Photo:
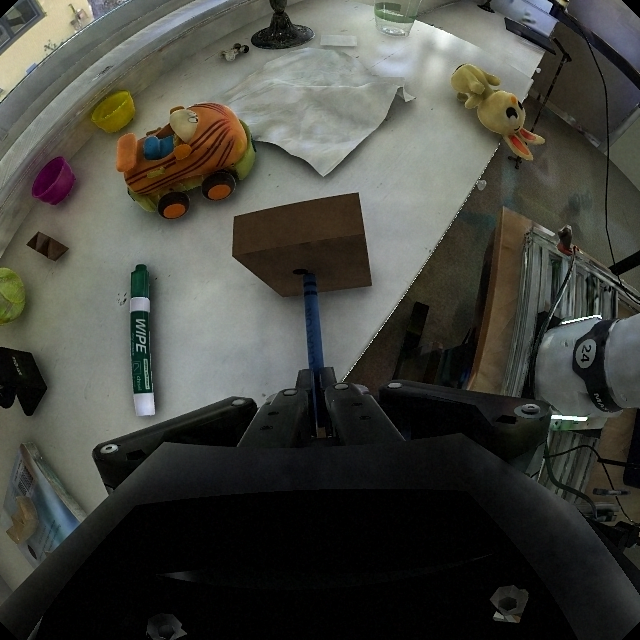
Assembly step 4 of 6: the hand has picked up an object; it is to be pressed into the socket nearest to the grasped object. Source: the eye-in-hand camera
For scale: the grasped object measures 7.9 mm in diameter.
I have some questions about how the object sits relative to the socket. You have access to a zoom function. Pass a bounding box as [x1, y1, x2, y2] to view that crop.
[260, 250, 360, 350]
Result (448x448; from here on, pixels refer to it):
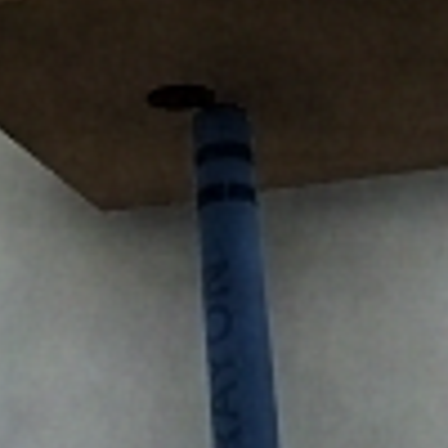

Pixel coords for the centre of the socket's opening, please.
[180, 97]

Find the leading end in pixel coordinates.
[220, 115]

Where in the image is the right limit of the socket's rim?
[216, 95]

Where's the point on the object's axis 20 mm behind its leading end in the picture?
[231, 254]

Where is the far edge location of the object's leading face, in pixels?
[220, 129]

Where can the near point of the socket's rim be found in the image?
[179, 84]

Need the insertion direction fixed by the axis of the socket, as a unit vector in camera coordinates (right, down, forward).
[-0.07, -0.98, 0.21]

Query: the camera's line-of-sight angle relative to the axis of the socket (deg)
68.8

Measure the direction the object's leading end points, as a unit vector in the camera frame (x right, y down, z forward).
[-0.08, -0.92, 0.38]

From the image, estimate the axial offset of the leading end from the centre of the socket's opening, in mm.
2.4

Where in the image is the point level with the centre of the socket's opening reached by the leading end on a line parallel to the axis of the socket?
[219, 98]

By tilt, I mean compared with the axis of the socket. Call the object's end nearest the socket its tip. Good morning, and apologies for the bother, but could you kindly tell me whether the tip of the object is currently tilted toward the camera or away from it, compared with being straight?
Away

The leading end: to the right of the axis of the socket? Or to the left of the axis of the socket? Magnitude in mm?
5.0 mm right

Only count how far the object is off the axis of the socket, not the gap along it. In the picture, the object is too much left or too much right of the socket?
Too much right
